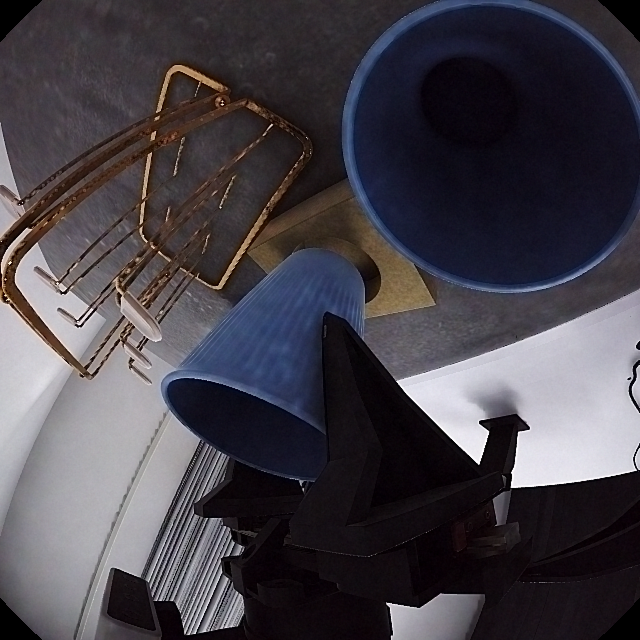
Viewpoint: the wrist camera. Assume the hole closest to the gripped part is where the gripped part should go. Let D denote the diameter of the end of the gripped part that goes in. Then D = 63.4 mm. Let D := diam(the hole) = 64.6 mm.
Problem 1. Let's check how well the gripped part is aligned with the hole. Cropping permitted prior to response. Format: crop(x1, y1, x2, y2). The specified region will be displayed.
crop(130, 100, 480, 450)
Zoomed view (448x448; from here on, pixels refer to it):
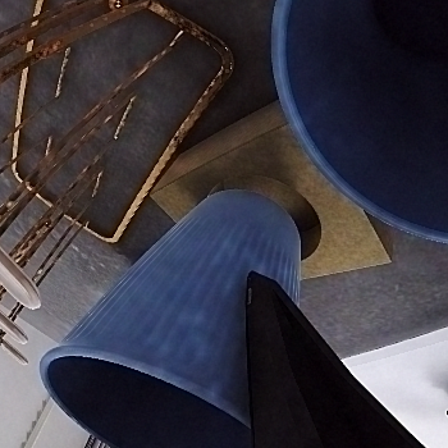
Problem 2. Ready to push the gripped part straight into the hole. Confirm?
No. Swing the gripped part's tail end 12° to the far side, pivoting on its leading end. Move the gripped part 5 mm right and 4 mm to the far side. Then slide it straight in.
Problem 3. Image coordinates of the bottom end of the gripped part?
(244, 238)
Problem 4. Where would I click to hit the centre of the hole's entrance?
(261, 224)
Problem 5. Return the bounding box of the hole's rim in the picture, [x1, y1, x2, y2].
[205, 175, 321, 264]
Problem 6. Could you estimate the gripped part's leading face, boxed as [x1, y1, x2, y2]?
[191, 188, 301, 281]
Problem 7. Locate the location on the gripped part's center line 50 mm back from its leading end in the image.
(211, 310)
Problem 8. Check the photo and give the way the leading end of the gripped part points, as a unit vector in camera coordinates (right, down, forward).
[0.27, -0.65, 0.71]
